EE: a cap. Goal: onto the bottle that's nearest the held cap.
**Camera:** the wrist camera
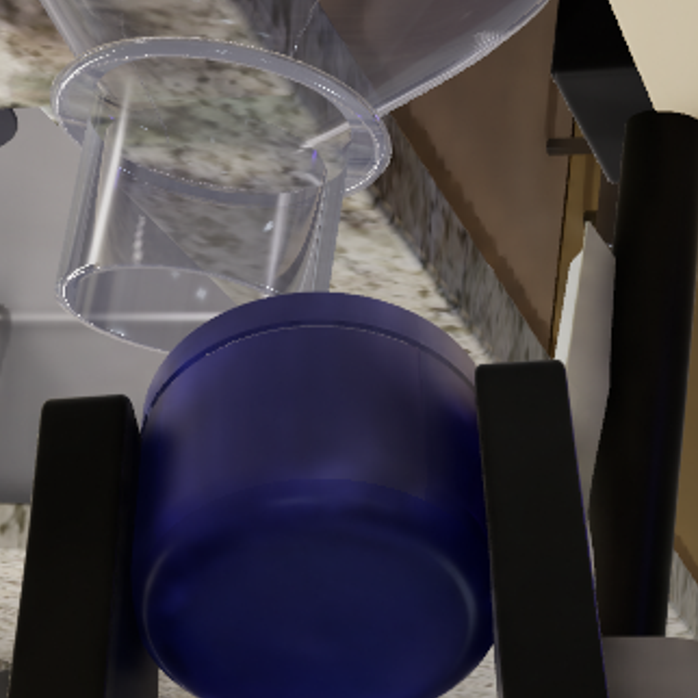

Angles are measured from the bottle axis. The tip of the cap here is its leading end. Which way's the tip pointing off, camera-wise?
Away from the camera.

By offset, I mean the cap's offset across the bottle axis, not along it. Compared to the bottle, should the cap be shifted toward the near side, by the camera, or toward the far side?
Toward the far side, 7.5 mm.

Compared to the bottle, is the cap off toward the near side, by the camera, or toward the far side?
Toward the near side, 7.5 mm.

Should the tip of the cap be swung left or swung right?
It should be swung right.

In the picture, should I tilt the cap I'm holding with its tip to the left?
No

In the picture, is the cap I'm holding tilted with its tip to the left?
Yes

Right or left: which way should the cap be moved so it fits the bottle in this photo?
left
